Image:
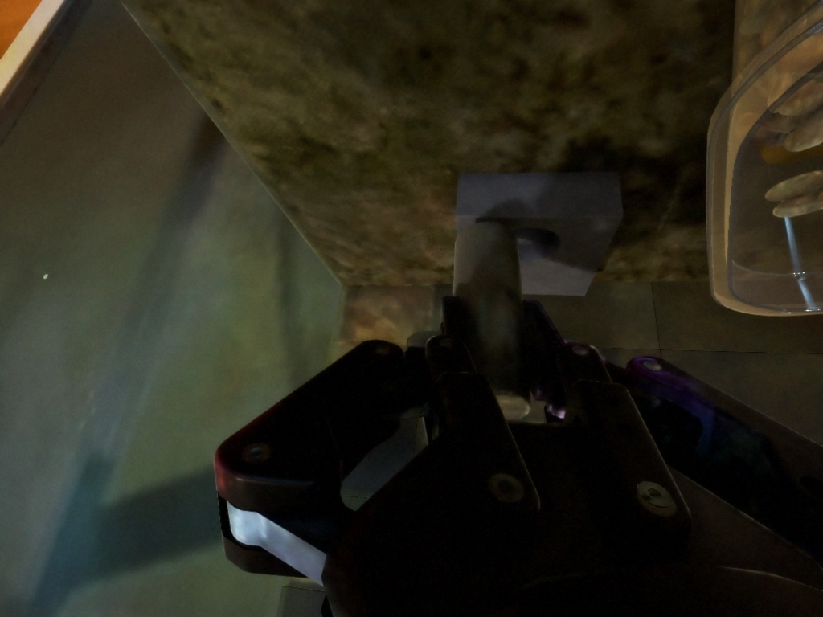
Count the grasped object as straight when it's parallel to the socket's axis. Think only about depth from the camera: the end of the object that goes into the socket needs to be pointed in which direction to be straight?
Toward the camera

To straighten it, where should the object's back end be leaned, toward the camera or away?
It should be leaned away from the camera.

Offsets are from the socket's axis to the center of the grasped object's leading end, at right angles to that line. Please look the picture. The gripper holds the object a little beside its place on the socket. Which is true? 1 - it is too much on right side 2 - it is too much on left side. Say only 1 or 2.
2

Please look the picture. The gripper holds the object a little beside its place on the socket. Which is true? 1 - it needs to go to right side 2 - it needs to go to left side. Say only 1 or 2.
1

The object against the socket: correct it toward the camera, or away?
away

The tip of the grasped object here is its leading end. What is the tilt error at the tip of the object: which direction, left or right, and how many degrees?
Left, 3°

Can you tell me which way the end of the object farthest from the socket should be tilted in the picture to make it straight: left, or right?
Left
